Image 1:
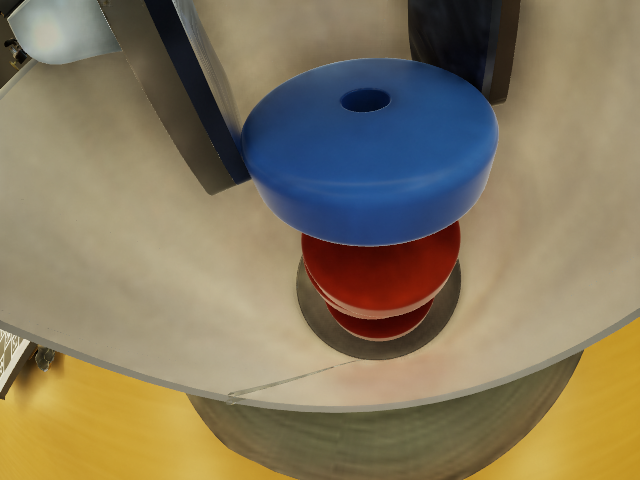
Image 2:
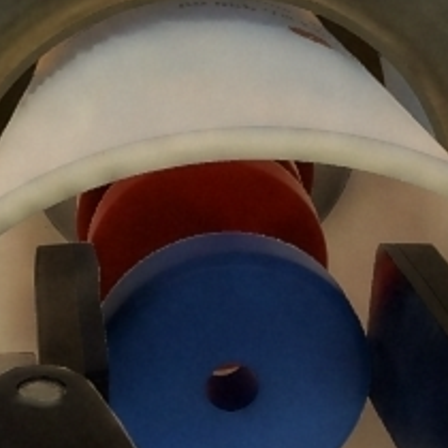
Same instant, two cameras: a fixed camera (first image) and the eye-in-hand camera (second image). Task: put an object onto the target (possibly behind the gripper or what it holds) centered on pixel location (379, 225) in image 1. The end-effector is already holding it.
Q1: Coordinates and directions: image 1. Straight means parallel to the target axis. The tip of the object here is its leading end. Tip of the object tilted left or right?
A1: Left

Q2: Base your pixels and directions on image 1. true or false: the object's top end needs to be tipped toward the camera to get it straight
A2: true

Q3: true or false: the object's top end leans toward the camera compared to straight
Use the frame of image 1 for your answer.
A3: false
